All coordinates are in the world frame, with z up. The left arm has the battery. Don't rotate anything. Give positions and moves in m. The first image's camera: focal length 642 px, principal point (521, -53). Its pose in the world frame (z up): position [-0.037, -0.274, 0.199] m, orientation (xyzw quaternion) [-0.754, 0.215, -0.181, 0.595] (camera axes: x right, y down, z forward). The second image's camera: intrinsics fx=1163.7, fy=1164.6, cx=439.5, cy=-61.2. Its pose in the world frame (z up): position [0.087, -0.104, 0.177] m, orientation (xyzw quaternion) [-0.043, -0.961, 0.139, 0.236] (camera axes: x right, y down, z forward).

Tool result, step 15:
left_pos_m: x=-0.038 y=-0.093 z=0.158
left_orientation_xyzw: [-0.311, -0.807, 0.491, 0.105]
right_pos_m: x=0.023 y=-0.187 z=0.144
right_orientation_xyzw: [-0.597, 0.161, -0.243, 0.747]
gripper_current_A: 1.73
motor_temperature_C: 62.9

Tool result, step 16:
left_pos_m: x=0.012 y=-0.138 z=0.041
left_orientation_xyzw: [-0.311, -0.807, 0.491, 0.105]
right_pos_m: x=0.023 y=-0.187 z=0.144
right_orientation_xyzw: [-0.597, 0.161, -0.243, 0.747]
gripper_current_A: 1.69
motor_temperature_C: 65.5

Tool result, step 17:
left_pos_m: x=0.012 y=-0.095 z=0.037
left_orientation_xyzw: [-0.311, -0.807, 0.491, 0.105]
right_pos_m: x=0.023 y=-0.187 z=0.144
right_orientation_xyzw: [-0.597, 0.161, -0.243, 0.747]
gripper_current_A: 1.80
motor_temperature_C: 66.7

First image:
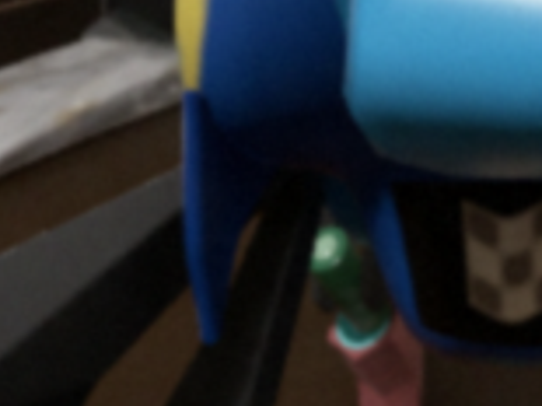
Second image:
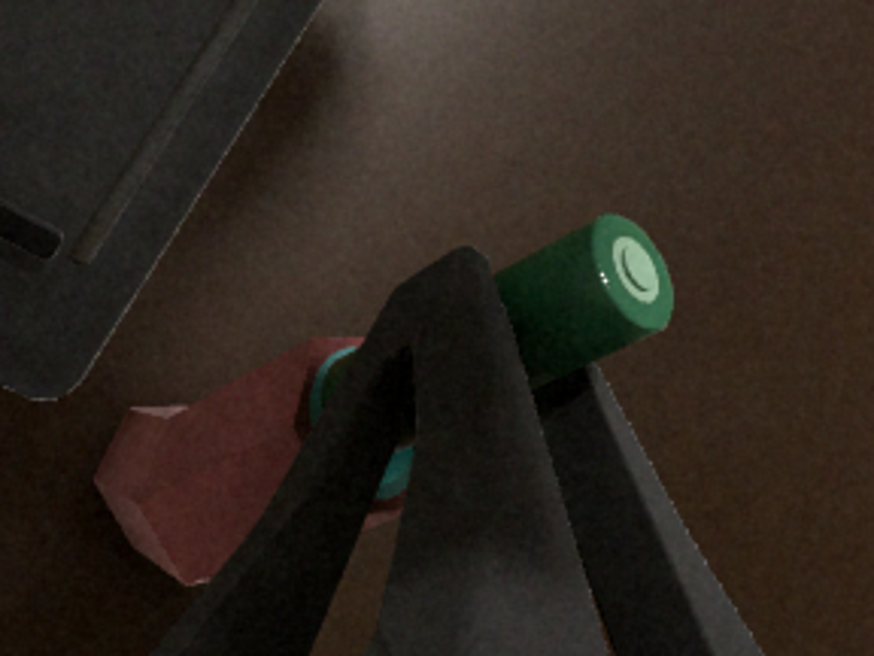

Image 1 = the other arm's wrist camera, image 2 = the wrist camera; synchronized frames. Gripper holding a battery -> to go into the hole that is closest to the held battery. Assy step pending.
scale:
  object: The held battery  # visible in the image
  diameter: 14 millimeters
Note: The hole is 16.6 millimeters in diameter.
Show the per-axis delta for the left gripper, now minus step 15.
x=0.050 y=-0.002 z=-0.121
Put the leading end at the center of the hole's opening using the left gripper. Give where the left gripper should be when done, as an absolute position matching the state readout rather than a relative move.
x=0.010 y=-0.093 z=0.034
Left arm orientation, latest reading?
[-0.311, -0.807, 0.491, 0.105]
